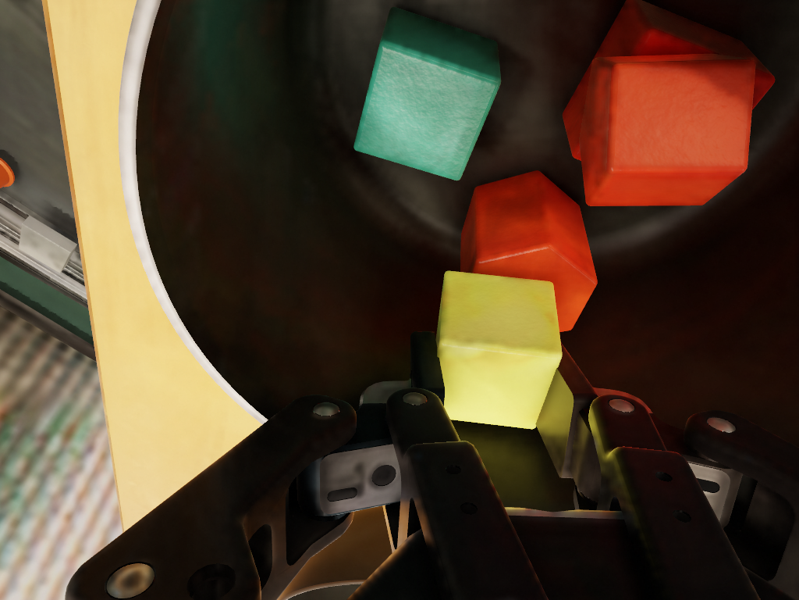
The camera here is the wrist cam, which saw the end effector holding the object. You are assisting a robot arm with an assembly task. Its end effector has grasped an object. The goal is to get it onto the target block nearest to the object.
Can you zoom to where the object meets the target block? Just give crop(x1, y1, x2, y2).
crop(330, 80, 730, 480)
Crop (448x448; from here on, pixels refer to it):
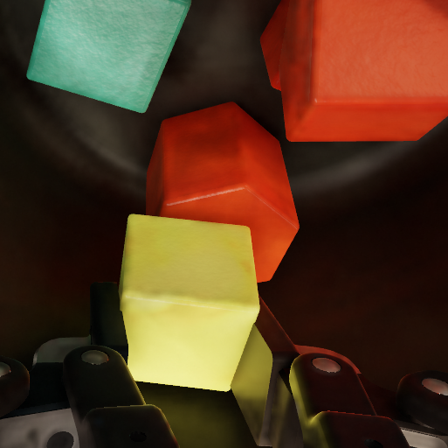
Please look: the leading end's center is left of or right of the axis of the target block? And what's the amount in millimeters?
11.2 mm left
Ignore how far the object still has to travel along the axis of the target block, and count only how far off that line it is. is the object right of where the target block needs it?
no
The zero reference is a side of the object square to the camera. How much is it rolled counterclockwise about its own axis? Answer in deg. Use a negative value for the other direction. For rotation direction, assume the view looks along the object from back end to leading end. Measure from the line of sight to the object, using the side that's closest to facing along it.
-9.0
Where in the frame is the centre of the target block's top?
(220, 244)
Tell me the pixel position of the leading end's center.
(179, 263)
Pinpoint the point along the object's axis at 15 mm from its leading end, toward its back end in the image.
(179, 305)
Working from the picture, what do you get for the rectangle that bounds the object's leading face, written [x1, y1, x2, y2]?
[117, 210, 250, 310]
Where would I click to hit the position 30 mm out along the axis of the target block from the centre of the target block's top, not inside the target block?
(229, 331)
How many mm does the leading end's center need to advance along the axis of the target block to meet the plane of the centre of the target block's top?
6.8 mm
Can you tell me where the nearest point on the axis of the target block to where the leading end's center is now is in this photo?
(221, 262)
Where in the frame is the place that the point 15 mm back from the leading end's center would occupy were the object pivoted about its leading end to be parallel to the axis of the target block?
(180, 306)
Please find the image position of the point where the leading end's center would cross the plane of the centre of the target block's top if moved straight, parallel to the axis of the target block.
(178, 245)
